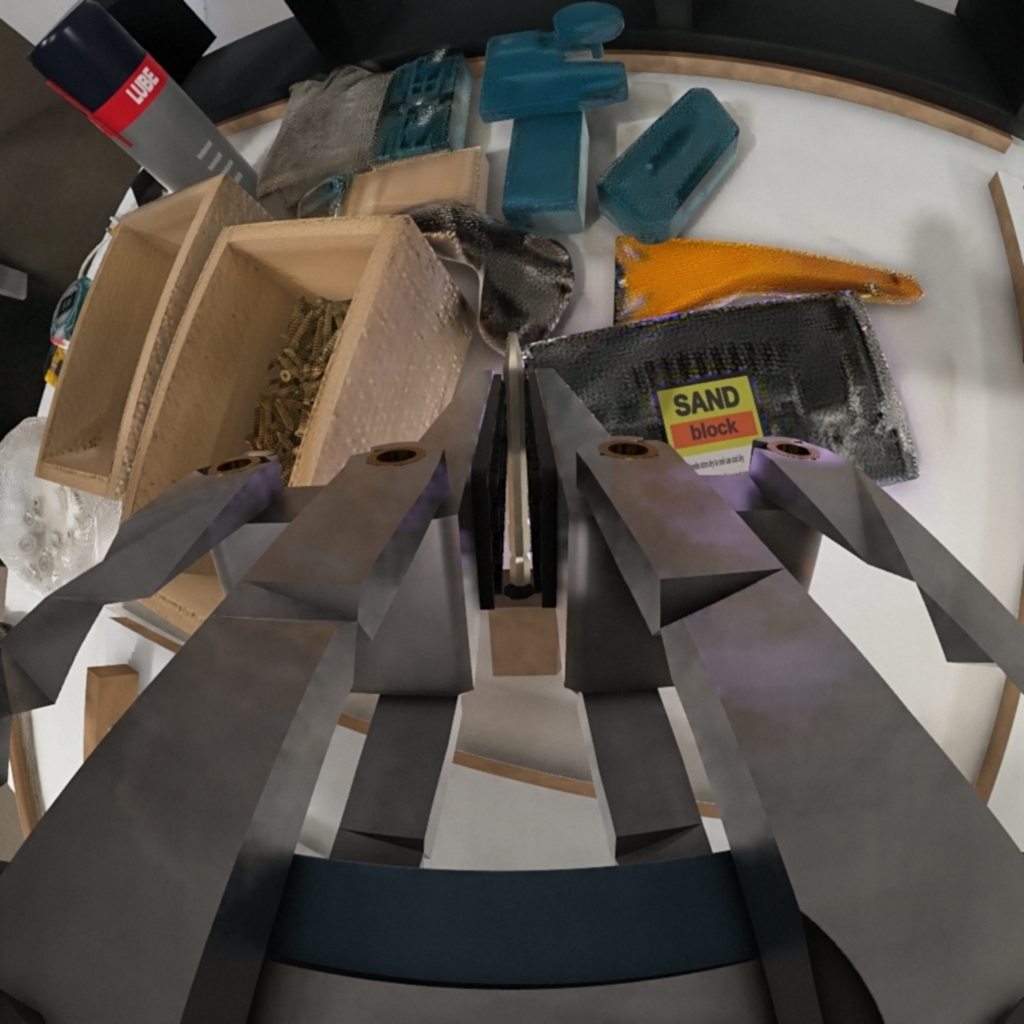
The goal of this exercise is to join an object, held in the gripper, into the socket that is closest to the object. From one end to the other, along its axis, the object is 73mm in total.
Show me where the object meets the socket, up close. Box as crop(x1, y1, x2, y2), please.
crop(430, 500, 580, 650)
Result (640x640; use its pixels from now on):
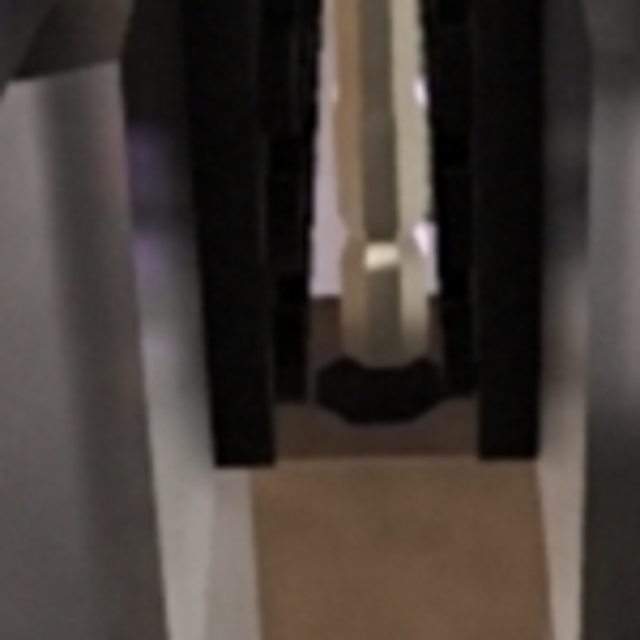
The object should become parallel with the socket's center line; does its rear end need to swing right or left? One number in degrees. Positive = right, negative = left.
0
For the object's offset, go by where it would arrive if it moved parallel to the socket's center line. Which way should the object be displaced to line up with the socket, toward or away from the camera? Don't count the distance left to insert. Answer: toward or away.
toward
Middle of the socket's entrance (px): (380, 386)
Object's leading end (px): (385, 339)
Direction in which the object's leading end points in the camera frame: [0.03, 0.86, 0.52]
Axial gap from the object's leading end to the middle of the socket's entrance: 2 mm
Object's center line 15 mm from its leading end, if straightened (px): (380, 153)
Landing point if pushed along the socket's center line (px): (386, 364)
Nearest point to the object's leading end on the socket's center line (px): (379, 360)
